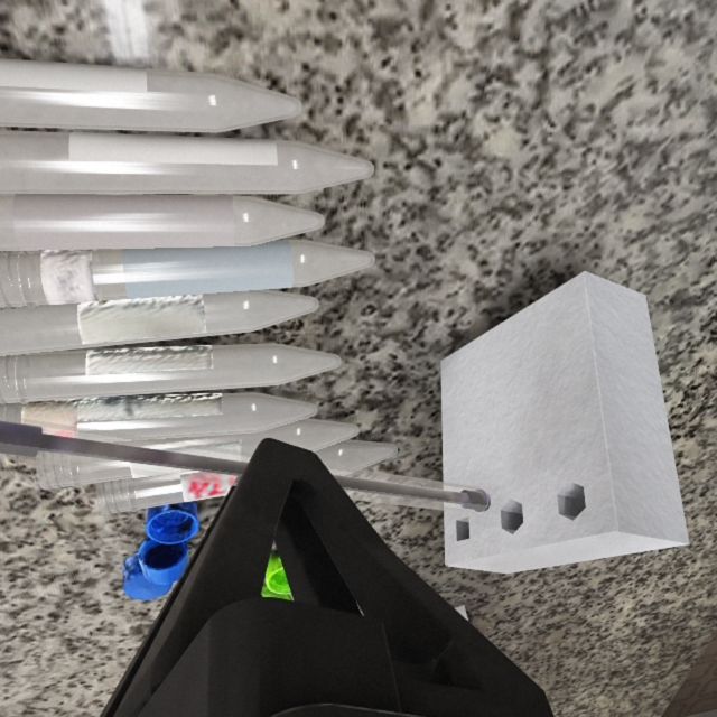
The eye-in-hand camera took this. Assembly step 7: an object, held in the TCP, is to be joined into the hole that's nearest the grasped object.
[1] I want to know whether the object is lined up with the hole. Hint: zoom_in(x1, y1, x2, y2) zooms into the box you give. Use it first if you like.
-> zoom_in(350, 390, 570, 610)
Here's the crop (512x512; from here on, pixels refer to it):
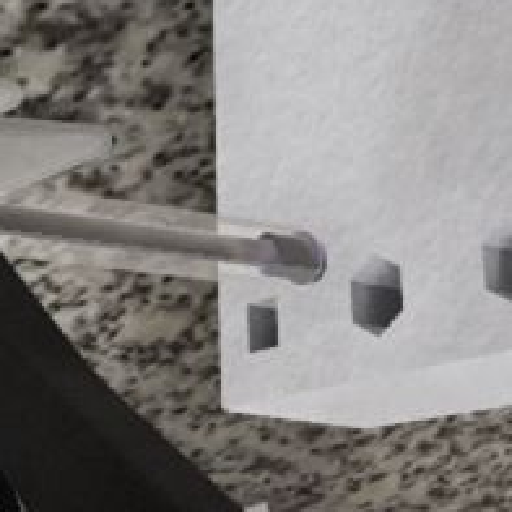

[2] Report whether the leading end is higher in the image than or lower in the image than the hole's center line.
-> higher

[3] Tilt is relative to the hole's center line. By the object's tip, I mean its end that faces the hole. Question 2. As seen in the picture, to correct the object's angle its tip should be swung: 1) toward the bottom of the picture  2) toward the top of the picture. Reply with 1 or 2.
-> 1

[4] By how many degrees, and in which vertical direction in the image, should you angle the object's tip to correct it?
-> 1.9° down

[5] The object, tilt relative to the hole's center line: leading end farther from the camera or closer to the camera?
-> farther

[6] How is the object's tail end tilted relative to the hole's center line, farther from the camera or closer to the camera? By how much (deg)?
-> closer, 9.7°

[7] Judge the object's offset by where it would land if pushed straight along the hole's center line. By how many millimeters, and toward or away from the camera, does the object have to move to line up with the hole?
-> 3.0 mm away from the camera.
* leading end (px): (311, 260)
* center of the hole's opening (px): (376, 294)
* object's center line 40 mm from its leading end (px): (70, 227)
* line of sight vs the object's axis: 42.7°
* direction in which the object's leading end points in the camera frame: [0.79, 0.21, 0.57]
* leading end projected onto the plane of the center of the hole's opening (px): (393, 275)
